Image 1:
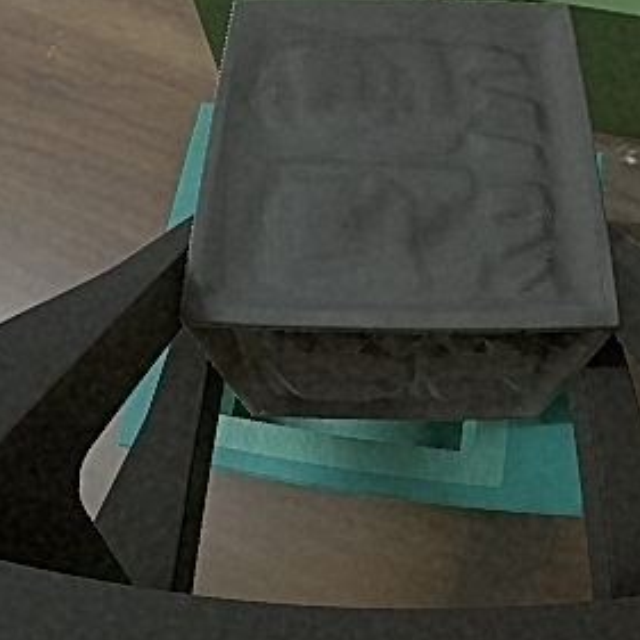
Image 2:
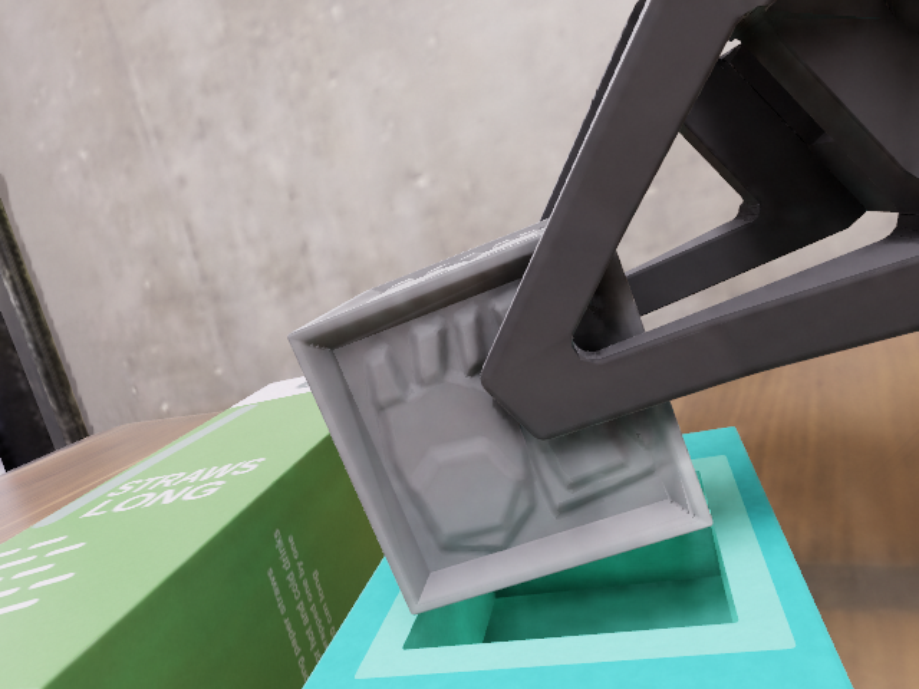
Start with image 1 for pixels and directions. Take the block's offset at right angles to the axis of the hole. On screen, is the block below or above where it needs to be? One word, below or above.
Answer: above

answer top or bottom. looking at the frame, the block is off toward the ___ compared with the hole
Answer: top

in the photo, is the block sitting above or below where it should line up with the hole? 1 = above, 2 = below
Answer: 1

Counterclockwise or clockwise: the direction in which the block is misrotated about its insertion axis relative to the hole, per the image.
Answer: counterclockwise

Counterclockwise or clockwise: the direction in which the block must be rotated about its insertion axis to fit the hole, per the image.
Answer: clockwise

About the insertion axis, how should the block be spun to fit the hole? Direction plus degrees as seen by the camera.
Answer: CW 7°

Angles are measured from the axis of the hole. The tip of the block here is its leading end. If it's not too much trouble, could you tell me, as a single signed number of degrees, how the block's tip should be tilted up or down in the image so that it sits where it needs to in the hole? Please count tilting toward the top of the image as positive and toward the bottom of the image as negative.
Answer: +7°

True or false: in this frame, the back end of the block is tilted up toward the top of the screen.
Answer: True

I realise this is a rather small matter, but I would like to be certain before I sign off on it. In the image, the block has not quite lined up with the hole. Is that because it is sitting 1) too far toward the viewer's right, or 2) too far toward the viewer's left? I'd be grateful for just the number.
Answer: 1

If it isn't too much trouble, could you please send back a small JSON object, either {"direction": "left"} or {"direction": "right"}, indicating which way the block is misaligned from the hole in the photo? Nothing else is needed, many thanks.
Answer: {"direction": "right"}

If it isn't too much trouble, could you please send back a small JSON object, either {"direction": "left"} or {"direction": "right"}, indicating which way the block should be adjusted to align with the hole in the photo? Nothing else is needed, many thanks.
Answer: {"direction": "left"}
